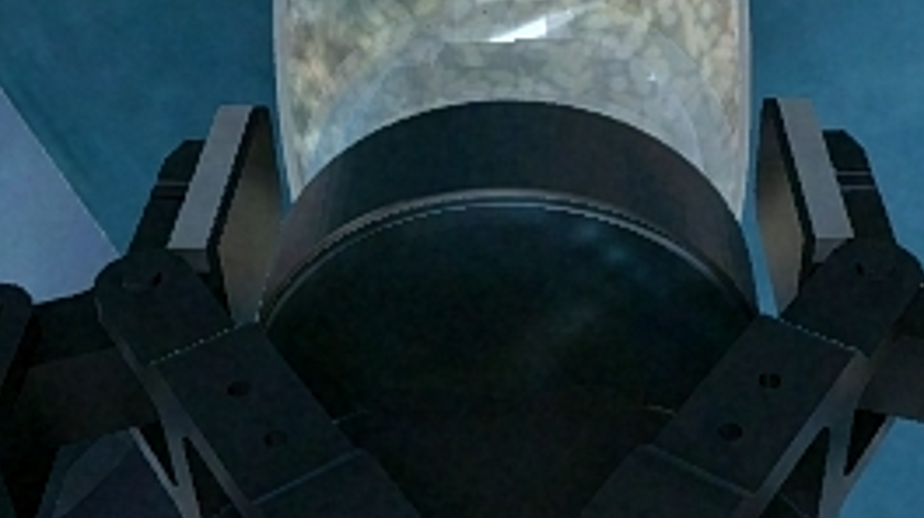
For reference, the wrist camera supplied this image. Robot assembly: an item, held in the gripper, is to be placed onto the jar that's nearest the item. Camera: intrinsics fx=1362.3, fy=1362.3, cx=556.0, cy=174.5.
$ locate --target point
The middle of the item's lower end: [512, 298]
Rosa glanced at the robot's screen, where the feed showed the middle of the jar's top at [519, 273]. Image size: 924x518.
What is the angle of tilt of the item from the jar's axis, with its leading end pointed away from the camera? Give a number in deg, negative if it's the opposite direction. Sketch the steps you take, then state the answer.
Leading end at [512, 298]
10 mm back along its center line: [511, 348]
If it were straight, that would be at [512, 349]
The difference has a component of 0.5 px towards the camera
At about 5.57 px/mm, that's 0.5 / 5.57 = 0.1 mm
Its tail end leans asin(0.1 / 10) = 1° that way, so its leading end points away from the camera
So: 1

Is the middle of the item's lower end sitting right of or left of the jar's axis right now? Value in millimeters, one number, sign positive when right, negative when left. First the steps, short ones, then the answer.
Leading end at [512, 298], jar at [519, 273]
Gap along the axis ≈ 2.4 mm
Pushed straight on, it lands at [512, 286]
Its miss has a component of 6.3 px left
Scale that way ≈ 7.26 px/mm
Offset = 6.3 / 7.26 = 0.9 mm
So: -0.9

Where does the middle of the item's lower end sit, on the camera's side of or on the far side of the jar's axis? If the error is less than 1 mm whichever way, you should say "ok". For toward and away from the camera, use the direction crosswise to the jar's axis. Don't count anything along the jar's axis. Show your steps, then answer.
Leading end at [512, 298], jar at [519, 273]
Gap along the axis ≈ 2.4 mm
Pushed straight on, it lands at [512, 286]
Its miss has a component of 13.9 px away from the camera
Scale that way ≈ 5.51 px/mm
Offset = 13.9 / 5.51 = 2.5 mm
So: Far side
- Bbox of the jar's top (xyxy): [298, 87, 739, 426]
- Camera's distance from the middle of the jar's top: 18.8 cm
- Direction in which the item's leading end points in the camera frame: [-0.01, -0.59, 0.81]
